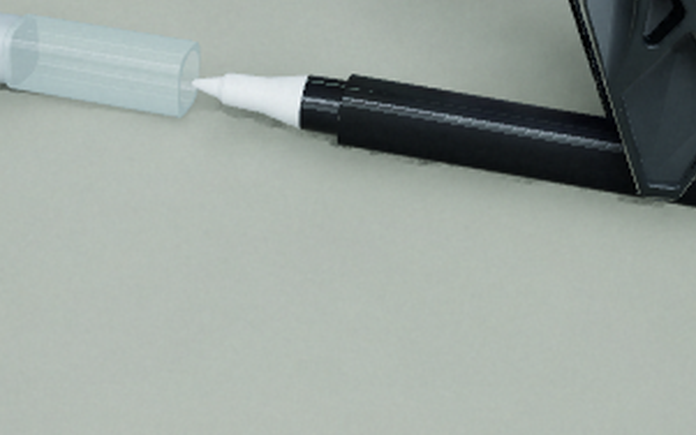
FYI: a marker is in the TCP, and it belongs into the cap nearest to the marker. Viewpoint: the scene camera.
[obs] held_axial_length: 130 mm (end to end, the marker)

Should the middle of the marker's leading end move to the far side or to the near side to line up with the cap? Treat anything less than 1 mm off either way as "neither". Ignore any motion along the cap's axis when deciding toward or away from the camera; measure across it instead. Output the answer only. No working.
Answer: neither
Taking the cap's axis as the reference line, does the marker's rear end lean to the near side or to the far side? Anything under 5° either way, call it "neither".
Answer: neither
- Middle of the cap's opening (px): [189, 79]
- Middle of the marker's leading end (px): [191, 82]
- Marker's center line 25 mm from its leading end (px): [354, 110]
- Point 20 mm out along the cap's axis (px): [319, 101]
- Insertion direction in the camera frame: [-0.98, -0.16, 0.09]
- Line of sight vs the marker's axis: 75°
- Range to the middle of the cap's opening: 17.0 cm
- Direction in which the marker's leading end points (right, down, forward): [-0.98, -0.17, 0.07]
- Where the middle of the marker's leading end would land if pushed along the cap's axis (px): [188, 82]
